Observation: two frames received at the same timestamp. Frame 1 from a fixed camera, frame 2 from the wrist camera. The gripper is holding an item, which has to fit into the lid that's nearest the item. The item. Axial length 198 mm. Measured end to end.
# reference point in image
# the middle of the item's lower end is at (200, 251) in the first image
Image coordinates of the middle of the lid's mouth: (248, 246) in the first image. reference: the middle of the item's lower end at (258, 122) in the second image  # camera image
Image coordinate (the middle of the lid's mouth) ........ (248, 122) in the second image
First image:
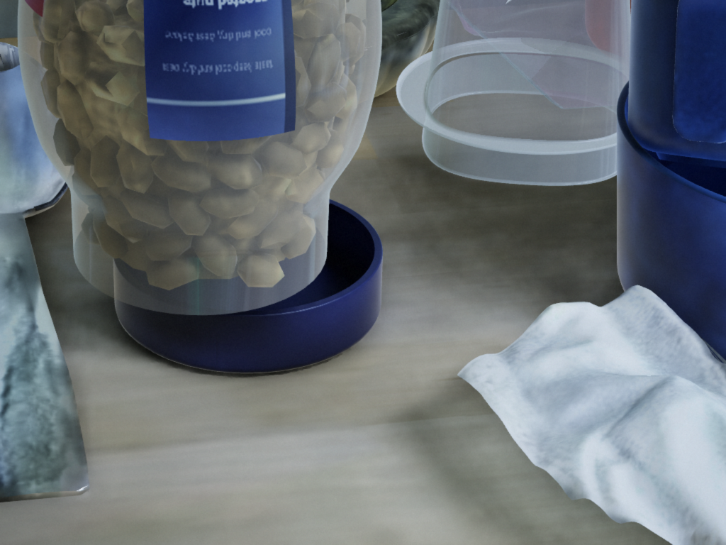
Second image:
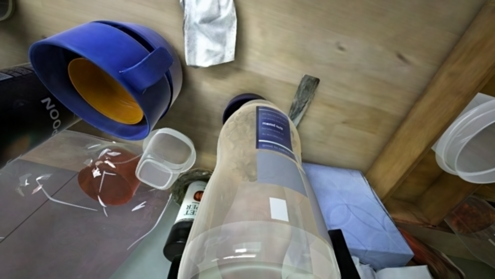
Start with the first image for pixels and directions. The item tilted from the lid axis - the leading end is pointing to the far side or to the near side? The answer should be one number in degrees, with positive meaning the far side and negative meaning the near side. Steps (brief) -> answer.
Leading end at (200, 251)
50 mm back along its center line: (197, 62)
If it were straight, that would be at (198, 62)
The difference has a component of 0.2 px to the near side
At about 1.79 px/mm, that's 0.2 / 1.79 = 0.1 mm
Its rear end leans asin(0.1 / 50) = 0° that way
Answer: 0
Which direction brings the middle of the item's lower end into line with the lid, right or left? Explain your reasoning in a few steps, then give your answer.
Leading end at (200, 251), lid at (248, 246)
Gap along the axis ≈ 2.3 mm
Pushed straight in, it lands at (200, 259)
Its miss has a component of 47.4 px left
Scale that way ≈ 4.11 px/mm
Offset = 47.4 / 4.11 = 11.5 mm
Answer: Right
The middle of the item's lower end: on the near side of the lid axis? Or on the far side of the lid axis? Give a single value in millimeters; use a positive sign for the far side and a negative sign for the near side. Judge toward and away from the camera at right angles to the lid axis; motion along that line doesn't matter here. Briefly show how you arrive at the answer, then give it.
The first image: leading end at (200, 251), lid at (248, 246)
The second image: leading end at (258, 122), lid at (248, 122)
Let g be the gap along the axis, d the offset away from the first image's camera, and s the offset to the right in the first image
s ≈ -11.5 mm
In the first image it looks -1.1 mm out along the axis: 0.88 g + 0.48 d + 0.01 s = -1.1
In the second image it looks -0.8 mm out along the axis: 0.45 g + 0.84 d - 0.31 s = -0.8
Solving: g = 2.4 mm, d = -6.5 mm
Answer: -6.5
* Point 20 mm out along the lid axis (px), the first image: (248, 173)
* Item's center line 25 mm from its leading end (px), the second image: (258, 132)
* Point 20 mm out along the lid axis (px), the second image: (247, 129)
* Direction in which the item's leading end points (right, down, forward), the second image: [0.04, -0.51, 0.86]
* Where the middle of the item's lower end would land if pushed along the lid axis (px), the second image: (258, 121)
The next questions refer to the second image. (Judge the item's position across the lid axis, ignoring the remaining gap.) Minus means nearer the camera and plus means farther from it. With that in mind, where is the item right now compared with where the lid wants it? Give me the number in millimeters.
-1.3 mm
